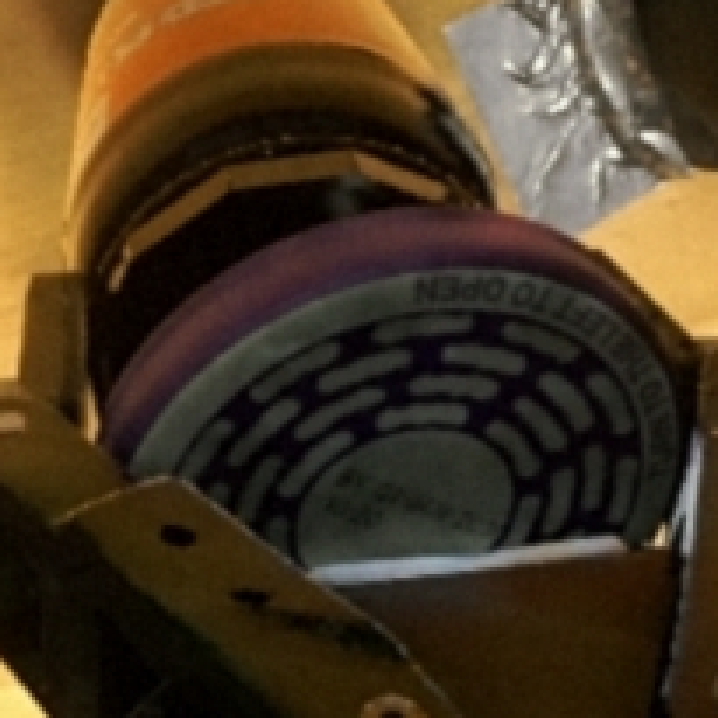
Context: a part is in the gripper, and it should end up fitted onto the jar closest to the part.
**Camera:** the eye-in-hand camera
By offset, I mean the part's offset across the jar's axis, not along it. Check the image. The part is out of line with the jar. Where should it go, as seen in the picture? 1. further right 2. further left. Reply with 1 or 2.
2

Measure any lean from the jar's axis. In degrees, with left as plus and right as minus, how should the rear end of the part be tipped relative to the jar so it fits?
+3°

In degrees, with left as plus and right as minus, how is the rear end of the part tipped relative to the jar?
-3°

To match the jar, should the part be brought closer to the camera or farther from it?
Farther

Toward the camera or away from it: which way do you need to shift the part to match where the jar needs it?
Away
